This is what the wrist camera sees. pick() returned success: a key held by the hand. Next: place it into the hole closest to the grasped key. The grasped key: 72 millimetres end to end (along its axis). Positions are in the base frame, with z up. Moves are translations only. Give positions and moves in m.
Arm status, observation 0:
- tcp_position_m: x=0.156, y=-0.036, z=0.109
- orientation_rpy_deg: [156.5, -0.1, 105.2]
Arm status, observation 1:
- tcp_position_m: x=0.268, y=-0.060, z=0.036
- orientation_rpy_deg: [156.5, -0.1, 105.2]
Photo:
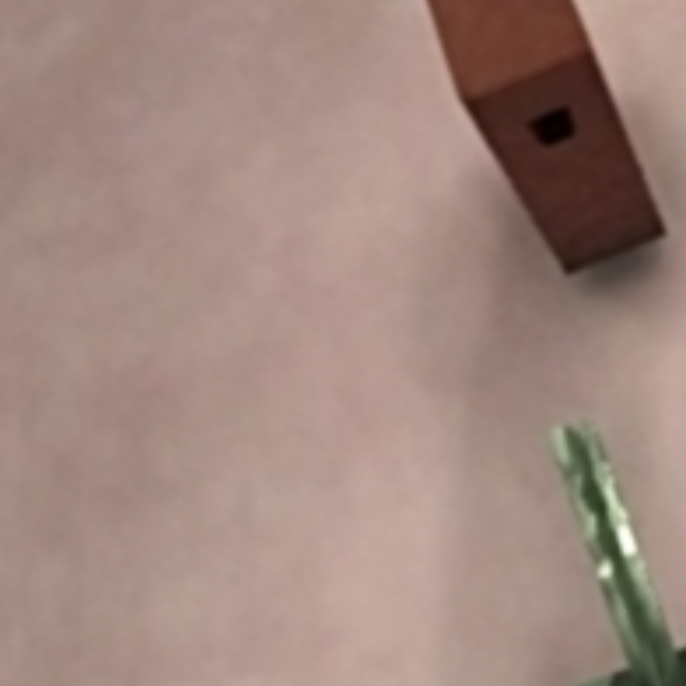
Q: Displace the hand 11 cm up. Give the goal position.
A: x=0.268, y=-0.060, z=0.146
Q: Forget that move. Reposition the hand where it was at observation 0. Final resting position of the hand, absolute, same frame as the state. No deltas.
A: x=0.156, y=-0.036, z=0.109
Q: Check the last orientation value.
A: [156.5, -0.1, 105.2]
